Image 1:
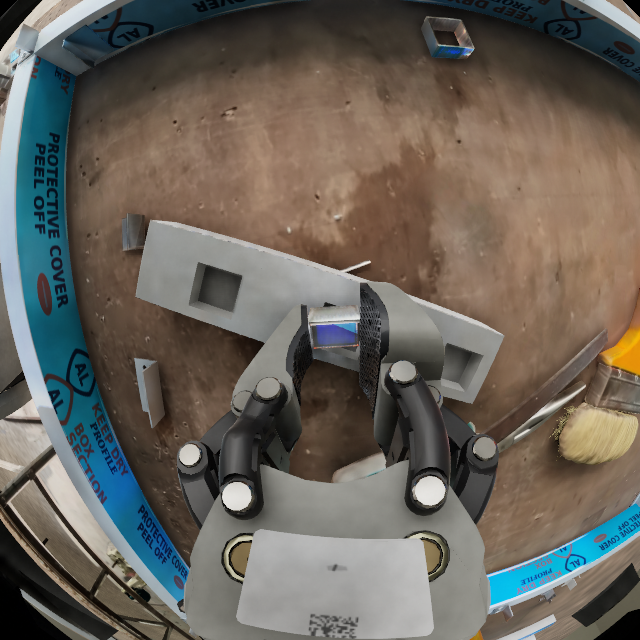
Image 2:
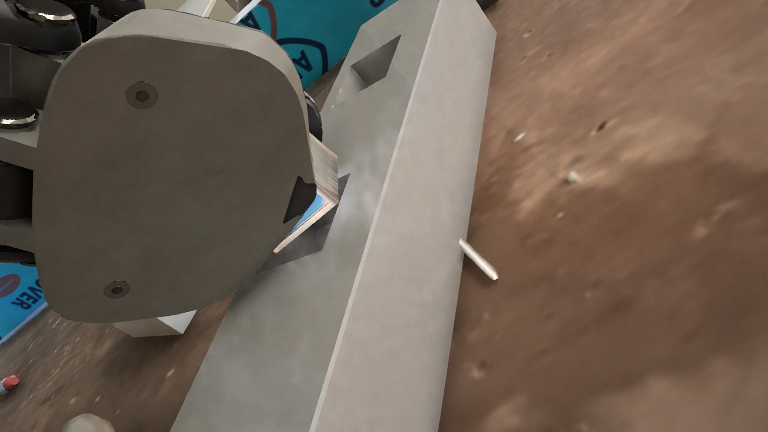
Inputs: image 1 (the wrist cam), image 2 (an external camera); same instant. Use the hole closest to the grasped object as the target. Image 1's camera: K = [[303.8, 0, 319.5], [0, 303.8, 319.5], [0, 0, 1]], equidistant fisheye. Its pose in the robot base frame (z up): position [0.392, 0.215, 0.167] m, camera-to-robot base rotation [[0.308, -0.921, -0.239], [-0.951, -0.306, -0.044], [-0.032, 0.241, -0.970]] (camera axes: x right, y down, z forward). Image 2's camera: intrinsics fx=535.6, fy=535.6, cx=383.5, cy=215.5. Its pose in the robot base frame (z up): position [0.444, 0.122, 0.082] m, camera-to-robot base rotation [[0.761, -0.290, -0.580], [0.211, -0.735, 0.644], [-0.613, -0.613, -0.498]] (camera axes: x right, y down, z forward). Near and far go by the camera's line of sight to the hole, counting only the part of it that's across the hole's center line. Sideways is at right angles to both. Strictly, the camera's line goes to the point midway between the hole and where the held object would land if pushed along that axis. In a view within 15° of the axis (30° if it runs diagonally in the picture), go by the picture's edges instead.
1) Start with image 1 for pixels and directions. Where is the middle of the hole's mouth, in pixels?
[341, 332]

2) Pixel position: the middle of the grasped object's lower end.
[335, 326]

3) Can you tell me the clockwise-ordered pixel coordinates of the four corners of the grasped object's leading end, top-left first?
[310, 307], [357, 304], [358, 345], [314, 347]

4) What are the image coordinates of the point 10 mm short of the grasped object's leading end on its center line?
[335, 334]

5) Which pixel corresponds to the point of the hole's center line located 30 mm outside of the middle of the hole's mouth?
[344, 354]

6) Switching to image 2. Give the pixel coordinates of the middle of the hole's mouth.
[303, 222]

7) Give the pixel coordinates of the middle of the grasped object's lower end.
[308, 202]

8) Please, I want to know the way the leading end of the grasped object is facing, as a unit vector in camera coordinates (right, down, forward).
[0.66, 0.59, 0.47]

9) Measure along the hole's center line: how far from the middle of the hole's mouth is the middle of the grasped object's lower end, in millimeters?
2 mm

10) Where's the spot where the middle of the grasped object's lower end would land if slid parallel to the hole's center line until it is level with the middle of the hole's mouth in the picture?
[314, 208]

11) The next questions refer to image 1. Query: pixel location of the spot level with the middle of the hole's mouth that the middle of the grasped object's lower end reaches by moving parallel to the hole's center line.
[335, 325]

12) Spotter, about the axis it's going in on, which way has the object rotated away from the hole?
Counterclockwise

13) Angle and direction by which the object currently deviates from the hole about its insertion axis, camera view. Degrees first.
22° counterclockwise

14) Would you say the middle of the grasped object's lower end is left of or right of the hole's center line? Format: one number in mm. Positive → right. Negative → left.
-3

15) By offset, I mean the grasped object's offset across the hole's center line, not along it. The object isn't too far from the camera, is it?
No, it isn't.

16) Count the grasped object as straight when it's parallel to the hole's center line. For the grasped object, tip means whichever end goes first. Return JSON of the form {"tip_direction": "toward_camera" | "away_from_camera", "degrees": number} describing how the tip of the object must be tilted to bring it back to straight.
{"tip_direction": "away_from_camera", "degrees": 3}

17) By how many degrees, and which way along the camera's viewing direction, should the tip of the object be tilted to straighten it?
3° away from the camera

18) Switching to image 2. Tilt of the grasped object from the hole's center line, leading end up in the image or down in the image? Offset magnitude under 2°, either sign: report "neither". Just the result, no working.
Up

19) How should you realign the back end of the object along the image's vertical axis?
Tilt it up
